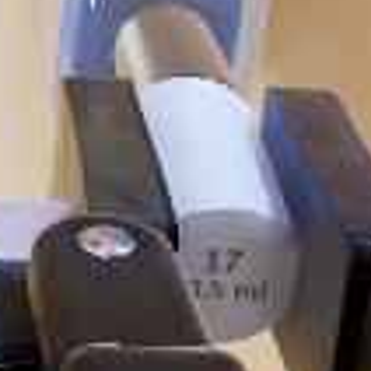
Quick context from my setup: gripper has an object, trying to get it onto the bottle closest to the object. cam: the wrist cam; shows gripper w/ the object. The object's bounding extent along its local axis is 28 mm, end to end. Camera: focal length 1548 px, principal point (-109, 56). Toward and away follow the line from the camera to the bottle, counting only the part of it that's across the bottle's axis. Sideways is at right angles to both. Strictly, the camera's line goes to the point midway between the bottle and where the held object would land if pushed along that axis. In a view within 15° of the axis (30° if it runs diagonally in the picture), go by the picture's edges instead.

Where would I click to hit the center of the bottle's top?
(193, 125)

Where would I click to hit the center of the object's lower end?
(182, 144)

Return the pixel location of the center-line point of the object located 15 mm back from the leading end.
(201, 212)

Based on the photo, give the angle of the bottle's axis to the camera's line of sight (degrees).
24.4

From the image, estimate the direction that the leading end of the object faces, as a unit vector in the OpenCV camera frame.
[0.04, -0.42, 0.91]

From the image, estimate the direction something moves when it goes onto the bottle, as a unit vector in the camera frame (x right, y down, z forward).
[0.03, -0.34, 0.94]

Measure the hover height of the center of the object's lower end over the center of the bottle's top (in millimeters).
3

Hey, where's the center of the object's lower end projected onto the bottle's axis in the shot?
(198, 137)

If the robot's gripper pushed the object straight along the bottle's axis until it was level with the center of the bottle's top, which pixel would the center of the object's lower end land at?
(178, 132)

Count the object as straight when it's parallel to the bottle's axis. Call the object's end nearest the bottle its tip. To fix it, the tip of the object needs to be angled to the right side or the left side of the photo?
It needs to be angled to the left side.

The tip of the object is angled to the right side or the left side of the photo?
It is angled to the right side.

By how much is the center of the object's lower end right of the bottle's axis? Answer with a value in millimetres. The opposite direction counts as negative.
-2

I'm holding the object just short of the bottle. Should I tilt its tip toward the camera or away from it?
Away from the camera.

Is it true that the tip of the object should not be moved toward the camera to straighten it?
Yes

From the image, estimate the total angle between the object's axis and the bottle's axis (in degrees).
4.9
